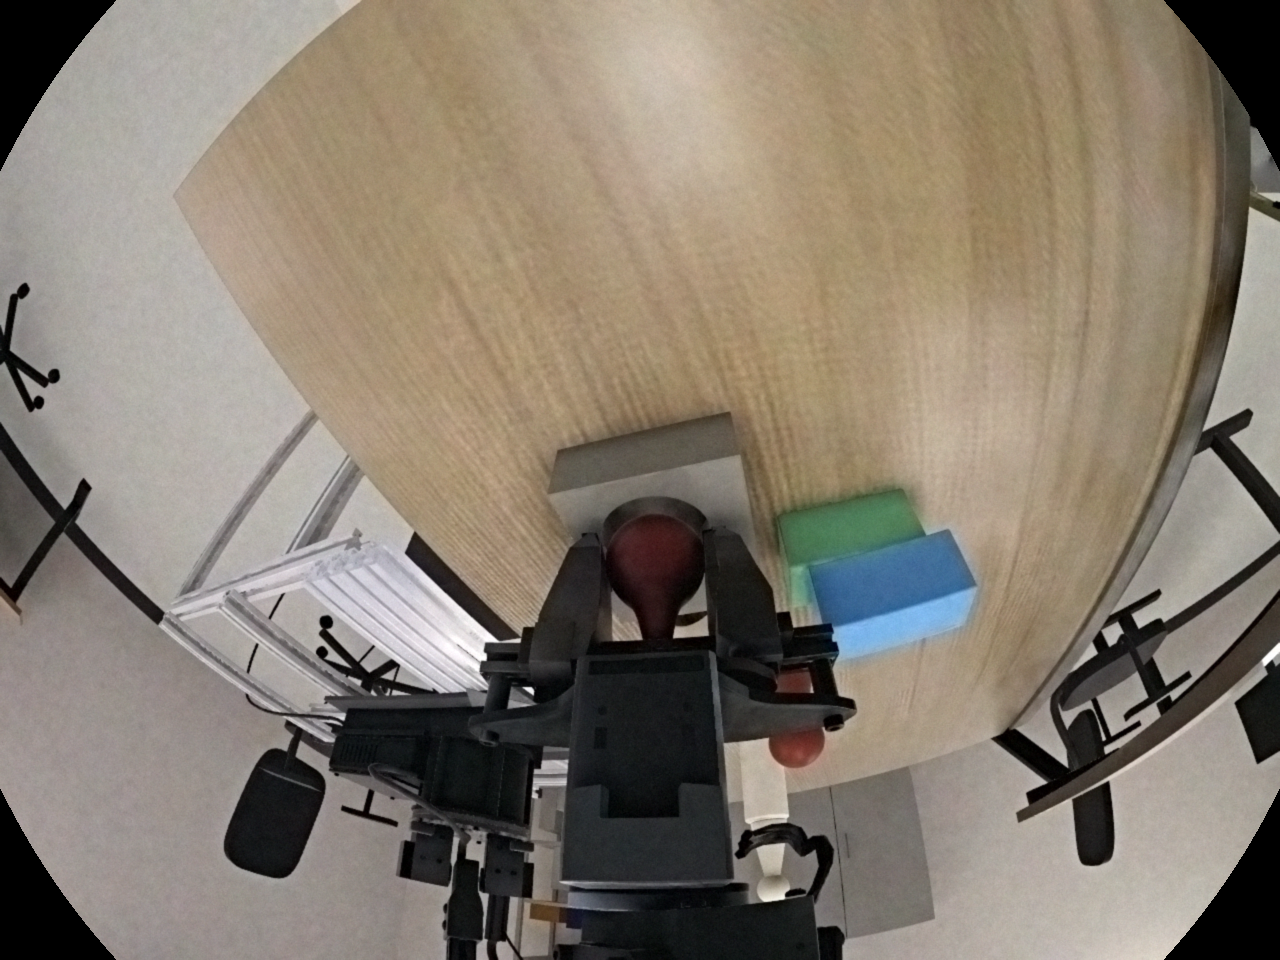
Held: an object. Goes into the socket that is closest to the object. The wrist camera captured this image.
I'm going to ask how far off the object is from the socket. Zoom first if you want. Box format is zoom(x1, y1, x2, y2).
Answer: zoom(500, 450, 740, 690)
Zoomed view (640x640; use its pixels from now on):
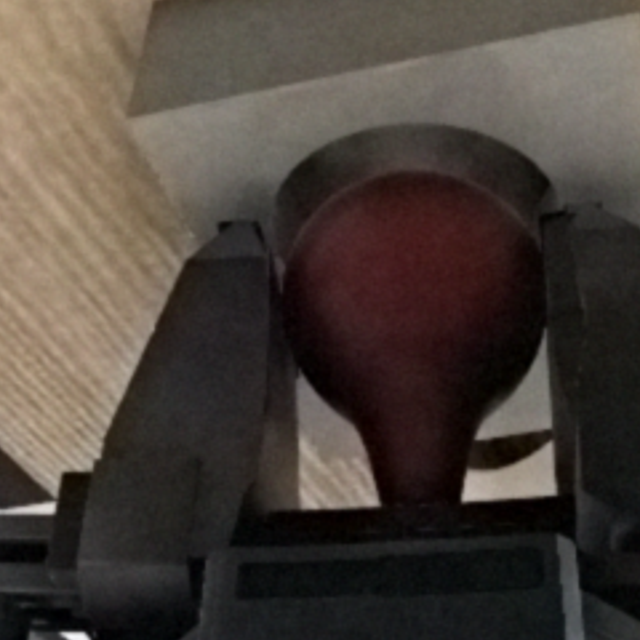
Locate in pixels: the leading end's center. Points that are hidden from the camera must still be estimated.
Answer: [413, 249]
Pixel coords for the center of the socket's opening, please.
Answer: [416, 230]
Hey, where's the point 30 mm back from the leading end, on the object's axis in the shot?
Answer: [418, 436]
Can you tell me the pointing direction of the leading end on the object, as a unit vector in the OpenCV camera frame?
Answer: [0.00, -0.61, 0.79]
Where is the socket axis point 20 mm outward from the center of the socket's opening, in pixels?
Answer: [416, 350]
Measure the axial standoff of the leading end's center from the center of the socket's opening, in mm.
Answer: 4.9 mm
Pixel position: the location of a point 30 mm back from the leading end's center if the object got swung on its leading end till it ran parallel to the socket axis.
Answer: [413, 445]
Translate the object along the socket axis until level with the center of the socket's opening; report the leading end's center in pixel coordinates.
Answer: [413, 221]
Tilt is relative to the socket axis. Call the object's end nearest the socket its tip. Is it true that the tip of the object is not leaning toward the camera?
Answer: Yes
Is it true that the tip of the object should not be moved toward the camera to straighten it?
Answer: No
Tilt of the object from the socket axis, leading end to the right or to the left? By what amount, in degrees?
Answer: left, 1°
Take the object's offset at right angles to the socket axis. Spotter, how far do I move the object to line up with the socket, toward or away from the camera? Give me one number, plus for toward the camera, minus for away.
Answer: -1.8 mm
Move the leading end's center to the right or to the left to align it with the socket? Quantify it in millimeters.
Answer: right, 0.4 mm
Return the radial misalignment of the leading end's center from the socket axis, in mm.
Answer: 1.8 mm
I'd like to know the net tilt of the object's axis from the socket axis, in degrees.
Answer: 3°
